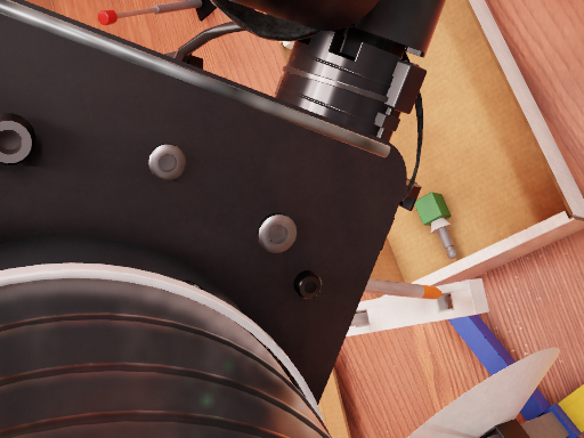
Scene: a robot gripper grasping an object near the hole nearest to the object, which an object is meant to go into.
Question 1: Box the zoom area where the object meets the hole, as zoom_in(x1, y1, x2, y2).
zoom_in(380, 220, 500, 340)
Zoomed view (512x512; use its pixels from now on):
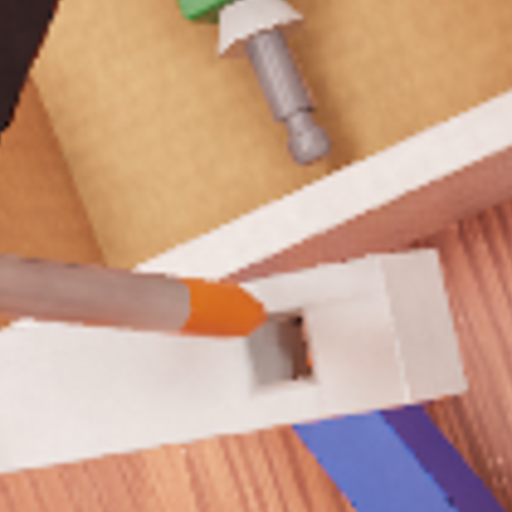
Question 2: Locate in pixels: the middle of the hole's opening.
(276, 352)
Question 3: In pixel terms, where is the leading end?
(256, 314)
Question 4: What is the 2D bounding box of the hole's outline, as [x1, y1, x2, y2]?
[238, 313, 313, 391]
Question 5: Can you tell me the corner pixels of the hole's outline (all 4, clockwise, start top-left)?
(238, 325), (299, 313), (313, 379), (252, 391)
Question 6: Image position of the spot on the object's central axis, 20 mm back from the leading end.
(127, 300)
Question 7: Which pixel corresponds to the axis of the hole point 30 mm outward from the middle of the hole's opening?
(125, 366)
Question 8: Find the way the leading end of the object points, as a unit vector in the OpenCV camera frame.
[0.71, 0.14, 0.69]
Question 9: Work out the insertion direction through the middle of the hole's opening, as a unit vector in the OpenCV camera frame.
[0.61, 0.06, 0.79]
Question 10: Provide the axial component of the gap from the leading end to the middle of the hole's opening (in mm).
4.3 mm
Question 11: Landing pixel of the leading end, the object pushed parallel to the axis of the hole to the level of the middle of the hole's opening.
(276, 313)
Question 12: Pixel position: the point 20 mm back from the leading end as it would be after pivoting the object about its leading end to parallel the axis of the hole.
(156, 321)
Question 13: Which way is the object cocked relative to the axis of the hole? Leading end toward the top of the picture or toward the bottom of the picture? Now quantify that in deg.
Down, 6.0°
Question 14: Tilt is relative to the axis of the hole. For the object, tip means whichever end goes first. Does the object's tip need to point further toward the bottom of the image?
No
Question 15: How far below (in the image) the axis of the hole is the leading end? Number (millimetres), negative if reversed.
-3.7
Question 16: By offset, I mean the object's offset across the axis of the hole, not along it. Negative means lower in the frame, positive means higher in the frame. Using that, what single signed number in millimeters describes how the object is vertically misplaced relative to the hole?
+3.7 mm
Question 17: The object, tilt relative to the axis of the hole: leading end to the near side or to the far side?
Near side
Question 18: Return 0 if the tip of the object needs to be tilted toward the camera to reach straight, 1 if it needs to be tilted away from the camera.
1
